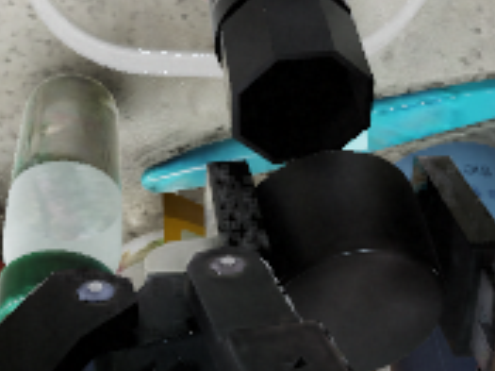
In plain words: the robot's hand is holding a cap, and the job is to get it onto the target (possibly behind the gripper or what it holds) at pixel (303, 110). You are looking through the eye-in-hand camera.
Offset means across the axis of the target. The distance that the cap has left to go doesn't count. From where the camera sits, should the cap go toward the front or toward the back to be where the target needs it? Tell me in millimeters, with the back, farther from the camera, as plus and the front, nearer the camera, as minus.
-15.6 mm
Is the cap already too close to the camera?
No
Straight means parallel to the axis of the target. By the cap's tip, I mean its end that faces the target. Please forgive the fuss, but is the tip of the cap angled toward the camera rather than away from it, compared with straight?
No
